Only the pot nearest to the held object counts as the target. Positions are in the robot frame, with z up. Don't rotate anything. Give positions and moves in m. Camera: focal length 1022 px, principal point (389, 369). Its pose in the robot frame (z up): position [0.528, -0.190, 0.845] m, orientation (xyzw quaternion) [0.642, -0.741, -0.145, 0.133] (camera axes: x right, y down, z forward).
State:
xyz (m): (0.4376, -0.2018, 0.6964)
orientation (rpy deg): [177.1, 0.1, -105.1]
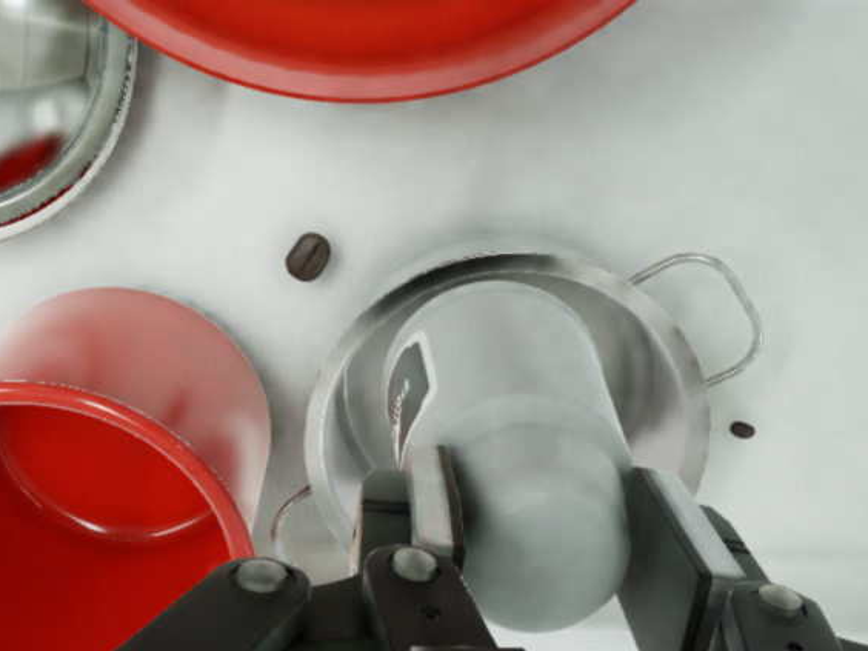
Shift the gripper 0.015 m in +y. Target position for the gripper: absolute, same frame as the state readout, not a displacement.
(0.4376, -0.1868, 0.6964)
